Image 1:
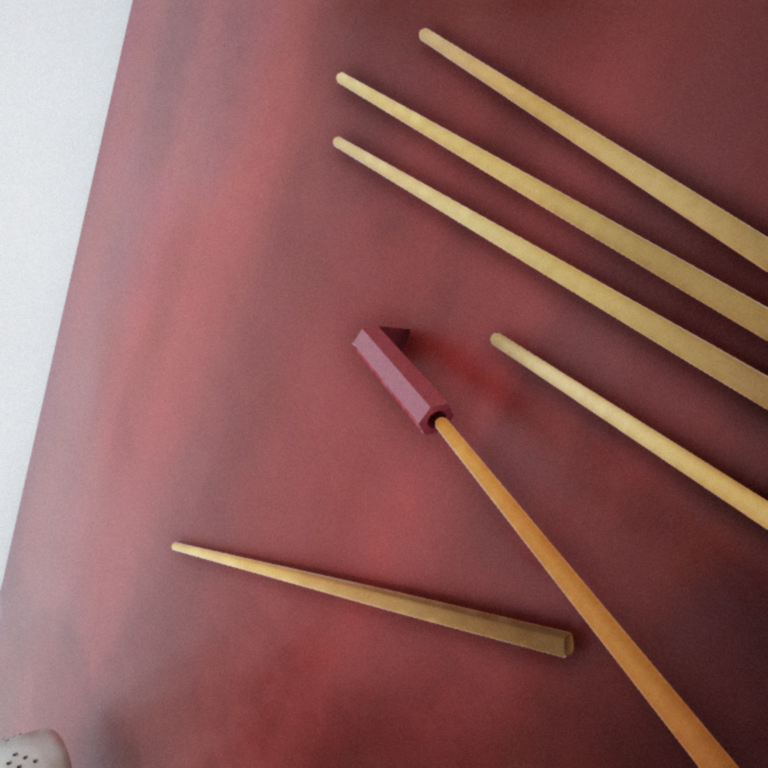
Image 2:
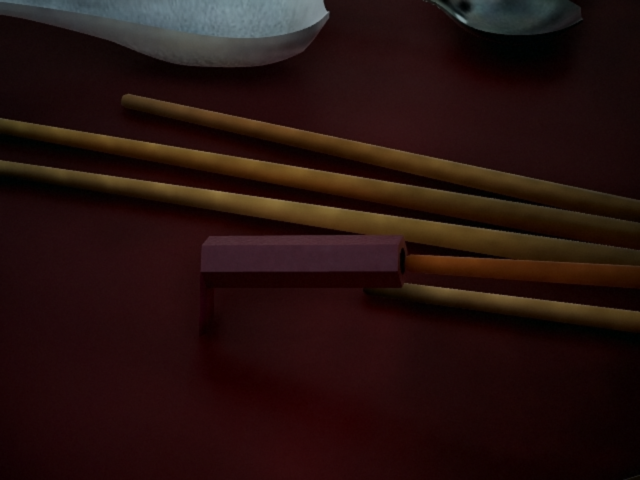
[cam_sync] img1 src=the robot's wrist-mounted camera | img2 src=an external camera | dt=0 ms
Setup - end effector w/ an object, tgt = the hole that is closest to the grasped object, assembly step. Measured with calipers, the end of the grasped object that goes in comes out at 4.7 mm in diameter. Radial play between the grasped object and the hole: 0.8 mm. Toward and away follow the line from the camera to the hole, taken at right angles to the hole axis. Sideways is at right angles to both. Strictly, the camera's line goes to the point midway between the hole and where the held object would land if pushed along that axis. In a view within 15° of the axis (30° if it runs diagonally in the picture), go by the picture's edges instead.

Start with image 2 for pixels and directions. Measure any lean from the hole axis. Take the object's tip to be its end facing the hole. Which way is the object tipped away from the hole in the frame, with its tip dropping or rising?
rising

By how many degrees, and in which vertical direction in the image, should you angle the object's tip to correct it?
3.5° down

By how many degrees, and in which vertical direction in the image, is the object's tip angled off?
3.5° up

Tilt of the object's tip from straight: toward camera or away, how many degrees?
Away, 1.5°

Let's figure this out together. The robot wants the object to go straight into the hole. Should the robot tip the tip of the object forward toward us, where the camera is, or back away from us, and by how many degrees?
Forward toward us, 1.5 degrees.

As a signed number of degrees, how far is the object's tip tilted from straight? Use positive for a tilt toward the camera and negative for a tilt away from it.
-1.5°
